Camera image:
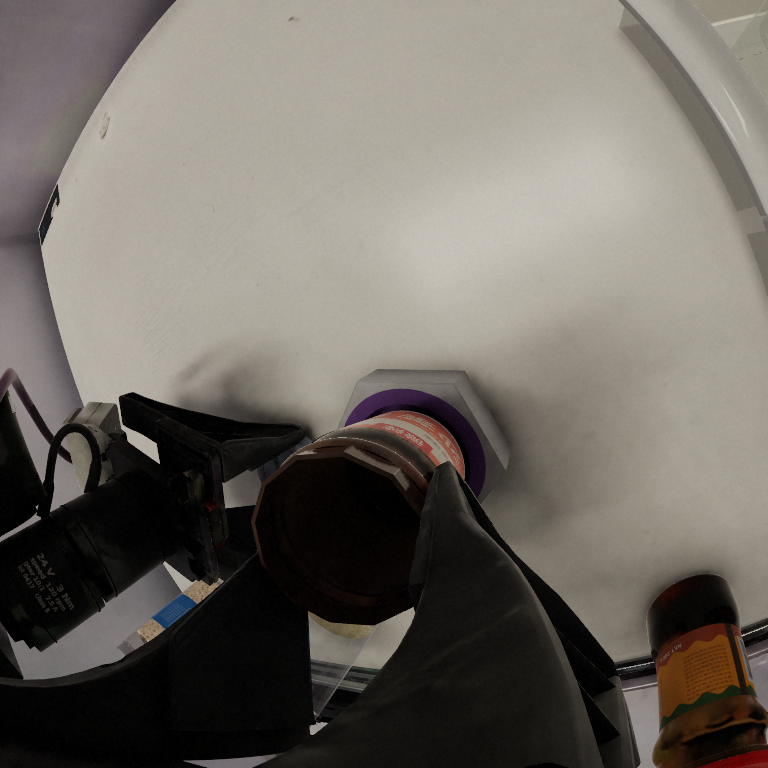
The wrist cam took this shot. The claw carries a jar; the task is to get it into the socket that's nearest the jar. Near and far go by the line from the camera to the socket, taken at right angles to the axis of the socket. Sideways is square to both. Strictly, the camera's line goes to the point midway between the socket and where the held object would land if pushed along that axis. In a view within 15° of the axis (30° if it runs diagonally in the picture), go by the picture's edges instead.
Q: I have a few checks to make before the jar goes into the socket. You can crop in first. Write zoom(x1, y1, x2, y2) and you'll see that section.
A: zoom(240, 380, 610, 750)
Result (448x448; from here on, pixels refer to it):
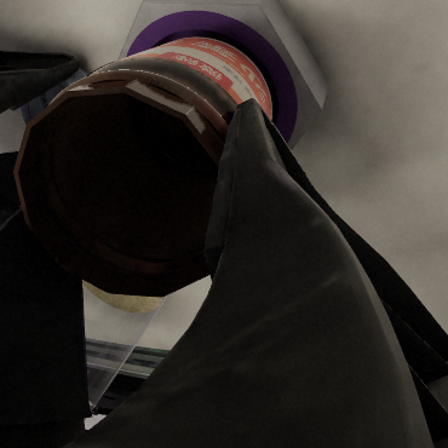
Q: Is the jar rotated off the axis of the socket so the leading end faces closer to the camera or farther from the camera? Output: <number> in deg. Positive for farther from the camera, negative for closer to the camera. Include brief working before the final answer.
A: Leading end at (199, 108)
50 mm back along its center line: (168, 143)
If it were straight, that would be at (147, 175)
The difference has a component of 33.3 px closer to the camera
At about 2.16 px/mm, that's 33.3 / 2.16 = 15.4 mm
Its tail end leans asin(15.4 / 50) = 18° that way, so its leading end points farther from the camera
=> 18
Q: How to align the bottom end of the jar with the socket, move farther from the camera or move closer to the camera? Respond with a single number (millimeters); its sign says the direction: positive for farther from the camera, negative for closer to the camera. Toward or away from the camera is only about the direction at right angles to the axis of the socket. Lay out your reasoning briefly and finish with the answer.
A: Leading end at (199, 108), socket at (204, 99)
Gap along the axis ≈ 8.3 mm
Pushed straight in, it lands at (206, 99)
Its miss has a component of 1.2 px closer to the camera
Scale that way ≈ 1.87 px/mm
Offset = 1.2 / 1.87 = 0.6 mm
=> 0.6
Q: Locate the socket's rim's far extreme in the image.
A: (170, 144)
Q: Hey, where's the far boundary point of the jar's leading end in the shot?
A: (161, 157)
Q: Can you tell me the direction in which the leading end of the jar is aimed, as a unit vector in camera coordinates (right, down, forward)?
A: [0.25, -0.01, 0.97]
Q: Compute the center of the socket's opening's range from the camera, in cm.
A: 20.5 cm
